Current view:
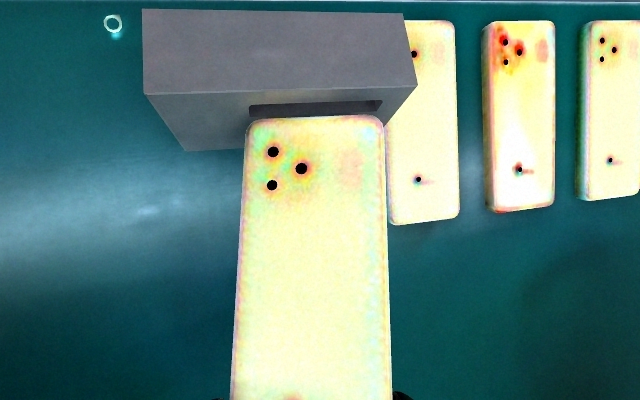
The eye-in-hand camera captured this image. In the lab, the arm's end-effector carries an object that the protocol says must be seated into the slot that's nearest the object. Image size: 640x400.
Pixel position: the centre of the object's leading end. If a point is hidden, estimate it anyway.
(314, 119)
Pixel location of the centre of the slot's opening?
(317, 108)
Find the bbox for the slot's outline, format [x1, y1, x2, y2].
[248, 99, 384, 117]
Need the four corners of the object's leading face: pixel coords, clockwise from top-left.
(250, 117), (377, 112), (376, 122), (257, 126)
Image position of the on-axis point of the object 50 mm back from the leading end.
(312, 259)
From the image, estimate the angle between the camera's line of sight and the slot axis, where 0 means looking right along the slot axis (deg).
62.1°
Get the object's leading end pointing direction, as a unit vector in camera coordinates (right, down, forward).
[0.01, -0.98, 0.19]
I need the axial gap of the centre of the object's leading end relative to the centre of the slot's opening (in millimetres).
5.5 mm
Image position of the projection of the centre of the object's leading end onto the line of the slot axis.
(319, 121)
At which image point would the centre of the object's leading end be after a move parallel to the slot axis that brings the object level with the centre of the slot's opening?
(312, 106)
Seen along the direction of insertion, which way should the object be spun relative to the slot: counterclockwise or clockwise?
It should be spun clockwise.
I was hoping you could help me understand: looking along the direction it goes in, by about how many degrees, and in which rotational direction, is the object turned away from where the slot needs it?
15.8° counterclockwise
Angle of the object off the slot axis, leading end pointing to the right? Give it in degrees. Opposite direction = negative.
8.2
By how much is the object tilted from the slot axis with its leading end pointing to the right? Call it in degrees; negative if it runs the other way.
8.2
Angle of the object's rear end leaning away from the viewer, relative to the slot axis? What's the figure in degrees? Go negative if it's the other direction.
0.0
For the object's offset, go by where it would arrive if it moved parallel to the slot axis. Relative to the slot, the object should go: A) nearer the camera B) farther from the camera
B
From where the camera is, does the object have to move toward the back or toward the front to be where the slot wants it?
back
